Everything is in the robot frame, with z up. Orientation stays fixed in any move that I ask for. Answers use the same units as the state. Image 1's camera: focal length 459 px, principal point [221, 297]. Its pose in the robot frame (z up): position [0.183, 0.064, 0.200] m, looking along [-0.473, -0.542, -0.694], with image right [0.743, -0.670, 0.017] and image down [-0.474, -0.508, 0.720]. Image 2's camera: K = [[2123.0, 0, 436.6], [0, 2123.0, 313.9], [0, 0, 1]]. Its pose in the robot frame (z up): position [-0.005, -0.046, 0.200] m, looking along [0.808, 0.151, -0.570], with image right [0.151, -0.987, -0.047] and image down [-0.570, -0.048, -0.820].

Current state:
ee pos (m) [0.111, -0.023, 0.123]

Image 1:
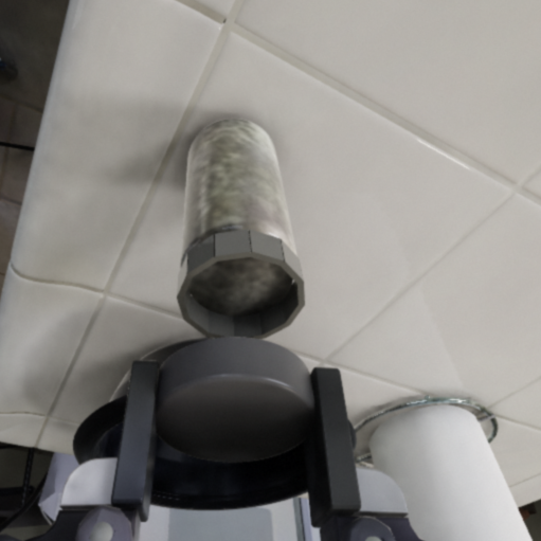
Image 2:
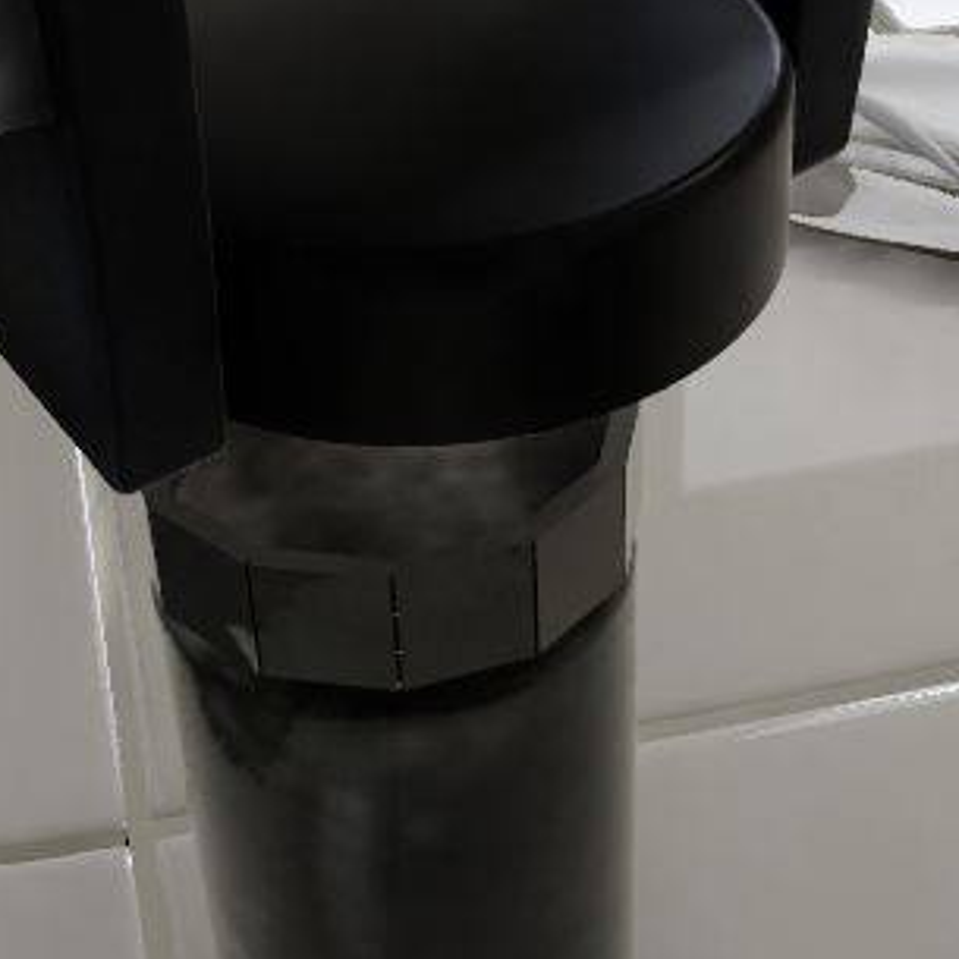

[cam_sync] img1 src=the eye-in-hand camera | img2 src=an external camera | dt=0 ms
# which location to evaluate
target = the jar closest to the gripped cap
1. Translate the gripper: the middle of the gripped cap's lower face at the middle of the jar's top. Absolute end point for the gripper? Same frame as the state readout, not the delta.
[0.122, -0.016, 0.101]
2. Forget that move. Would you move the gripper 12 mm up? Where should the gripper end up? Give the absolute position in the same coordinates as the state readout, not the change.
[0.111, -0.023, 0.135]
